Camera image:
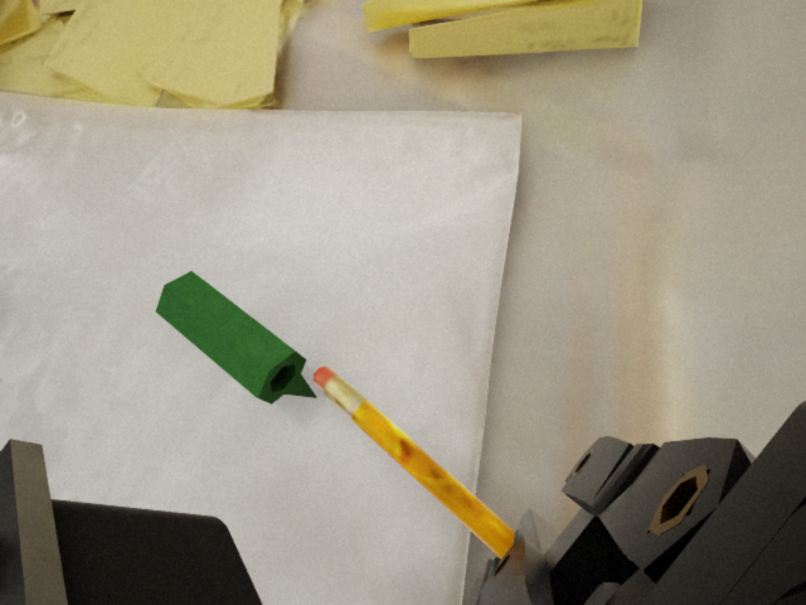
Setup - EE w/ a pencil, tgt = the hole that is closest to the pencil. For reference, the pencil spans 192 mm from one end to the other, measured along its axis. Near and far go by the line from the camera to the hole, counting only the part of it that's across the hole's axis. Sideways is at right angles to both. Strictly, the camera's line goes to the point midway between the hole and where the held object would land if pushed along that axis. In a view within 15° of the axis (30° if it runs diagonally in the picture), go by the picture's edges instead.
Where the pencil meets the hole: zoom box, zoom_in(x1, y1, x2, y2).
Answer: zoom_in(240, 290, 400, 450)
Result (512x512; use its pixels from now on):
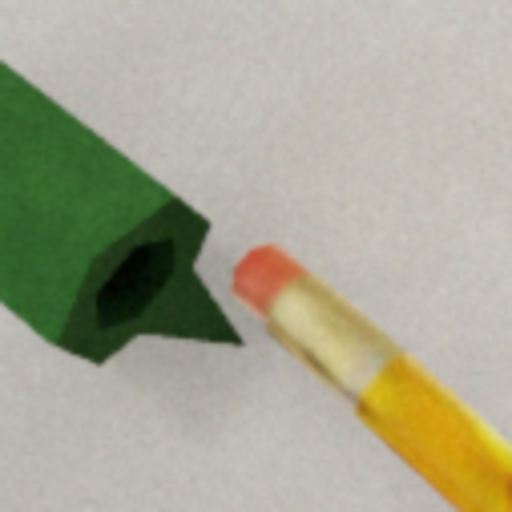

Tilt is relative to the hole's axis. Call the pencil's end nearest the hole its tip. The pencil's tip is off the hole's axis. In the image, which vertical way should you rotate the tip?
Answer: Down

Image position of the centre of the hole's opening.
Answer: (136, 283)

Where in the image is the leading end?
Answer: (247, 262)

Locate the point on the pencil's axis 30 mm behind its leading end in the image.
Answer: (464, 459)

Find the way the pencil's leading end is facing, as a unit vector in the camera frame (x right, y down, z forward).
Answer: [-0.74, -0.59, 0.32]

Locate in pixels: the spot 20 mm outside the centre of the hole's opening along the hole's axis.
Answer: (279, 398)

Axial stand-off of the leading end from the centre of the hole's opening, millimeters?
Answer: 8.2 mm

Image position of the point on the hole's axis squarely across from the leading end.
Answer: (194, 329)

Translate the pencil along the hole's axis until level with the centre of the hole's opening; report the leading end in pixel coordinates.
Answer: (190, 217)
